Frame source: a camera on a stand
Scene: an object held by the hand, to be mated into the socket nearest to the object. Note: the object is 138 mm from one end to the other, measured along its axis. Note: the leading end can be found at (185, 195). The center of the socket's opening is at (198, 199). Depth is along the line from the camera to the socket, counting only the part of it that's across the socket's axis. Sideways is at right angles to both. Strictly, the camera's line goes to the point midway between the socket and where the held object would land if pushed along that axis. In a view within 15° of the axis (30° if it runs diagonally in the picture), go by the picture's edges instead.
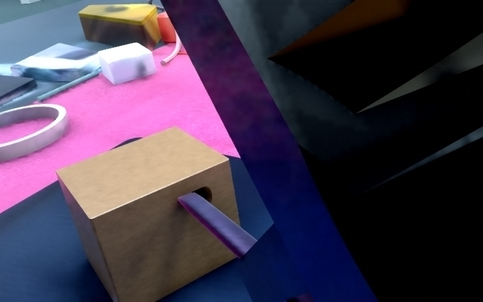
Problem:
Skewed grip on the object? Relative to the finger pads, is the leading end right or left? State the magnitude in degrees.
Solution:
0°

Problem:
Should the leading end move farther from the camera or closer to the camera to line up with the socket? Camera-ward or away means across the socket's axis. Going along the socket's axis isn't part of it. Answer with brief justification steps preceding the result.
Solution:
Leading end at (185, 195), socket at (198, 199)
Gap along the axis ≈ 0.5 mm
Pushed straight in, it lands at (184, 195)
Its miss has a component of 13.5 px closer to the camera
Scale that way ≈ 2.02 px/mm
Offset = 13.5 / 2.02 = 6.7 mm
=> farther

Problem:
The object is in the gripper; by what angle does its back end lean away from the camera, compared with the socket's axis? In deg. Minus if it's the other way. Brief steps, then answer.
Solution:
Leading end at (185, 195)
50 mm back along its center line: (240, 242)
If it were straight, that would be at (259, 257)
The difference has a component of 21.8 px closer to the camera
At about 2.3 px/mm, that's 21.8 / 2.3 = 9.5 mm
Its back end leans asin(9.5 / 50) = 11° that way, so its leading end points farther from the camera
=> -11
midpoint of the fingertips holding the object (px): (280, 270)
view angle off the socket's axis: 38°
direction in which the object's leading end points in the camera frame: [-0.43, -0.20, 0.88]
